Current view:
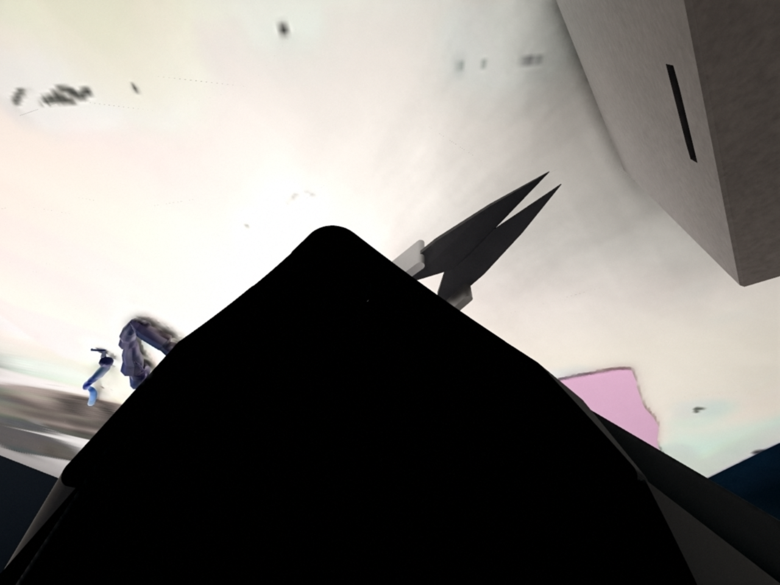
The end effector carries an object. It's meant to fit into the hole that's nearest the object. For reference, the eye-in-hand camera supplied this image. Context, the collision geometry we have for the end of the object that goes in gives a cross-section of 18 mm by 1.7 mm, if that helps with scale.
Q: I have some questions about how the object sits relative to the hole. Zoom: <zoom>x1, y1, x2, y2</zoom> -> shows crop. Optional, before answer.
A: <zoom>300, 0, 750, 450</zoom>
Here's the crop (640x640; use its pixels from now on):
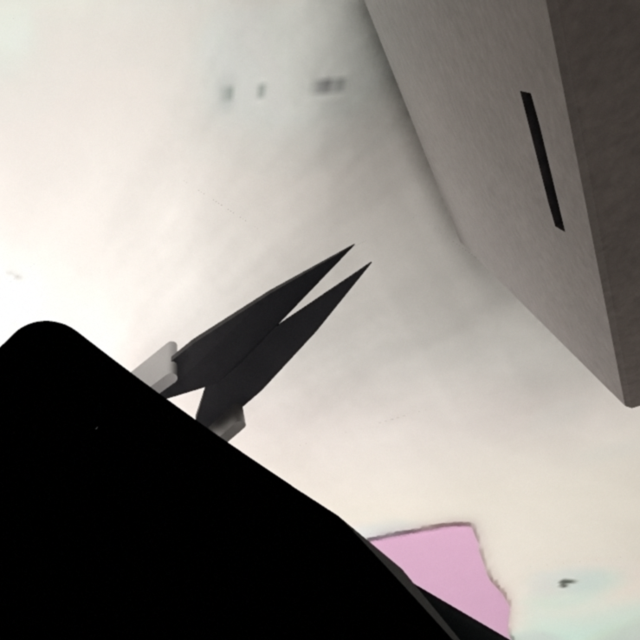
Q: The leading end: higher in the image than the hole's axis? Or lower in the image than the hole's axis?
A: higher
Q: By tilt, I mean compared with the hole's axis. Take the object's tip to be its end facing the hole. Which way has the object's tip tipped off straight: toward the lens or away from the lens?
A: Toward the lens, by 2°.
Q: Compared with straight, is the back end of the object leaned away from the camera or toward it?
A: Away from the camera
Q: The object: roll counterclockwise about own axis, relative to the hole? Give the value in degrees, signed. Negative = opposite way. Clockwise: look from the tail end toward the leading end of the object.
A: -5
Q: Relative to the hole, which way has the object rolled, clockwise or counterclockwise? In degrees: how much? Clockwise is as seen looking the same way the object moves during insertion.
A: clockwise, 5 degrees
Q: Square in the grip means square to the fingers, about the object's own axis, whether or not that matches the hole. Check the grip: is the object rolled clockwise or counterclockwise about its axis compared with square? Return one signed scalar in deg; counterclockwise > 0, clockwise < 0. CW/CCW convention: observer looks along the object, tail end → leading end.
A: -12
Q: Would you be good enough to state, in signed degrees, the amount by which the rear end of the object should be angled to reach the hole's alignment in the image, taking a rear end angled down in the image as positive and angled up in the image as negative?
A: -10°
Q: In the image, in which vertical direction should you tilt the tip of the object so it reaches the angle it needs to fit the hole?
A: Down
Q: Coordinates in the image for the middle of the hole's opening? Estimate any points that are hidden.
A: [544, 166]
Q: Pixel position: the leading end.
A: [363, 253]
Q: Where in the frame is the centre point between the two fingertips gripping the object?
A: [124, 448]
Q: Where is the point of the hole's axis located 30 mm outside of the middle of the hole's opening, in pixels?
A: [300, 308]
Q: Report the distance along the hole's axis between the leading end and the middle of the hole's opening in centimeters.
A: 1.93 cm
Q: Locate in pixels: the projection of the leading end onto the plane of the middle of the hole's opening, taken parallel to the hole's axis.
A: [535, 149]
